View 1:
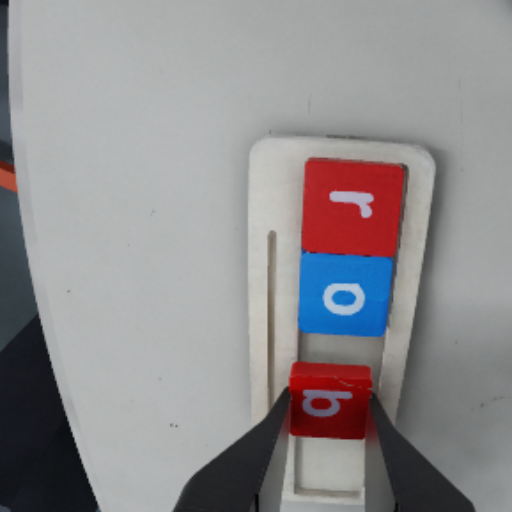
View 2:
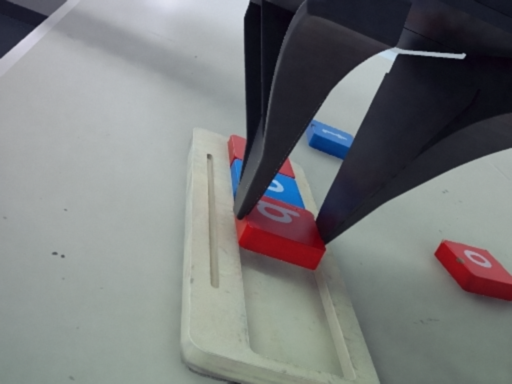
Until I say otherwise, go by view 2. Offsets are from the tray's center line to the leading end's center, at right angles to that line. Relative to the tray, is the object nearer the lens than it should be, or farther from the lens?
Farther
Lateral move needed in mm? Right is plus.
8.5 mm
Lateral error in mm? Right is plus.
-8.5 mm
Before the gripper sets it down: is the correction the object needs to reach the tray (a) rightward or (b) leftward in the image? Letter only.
a
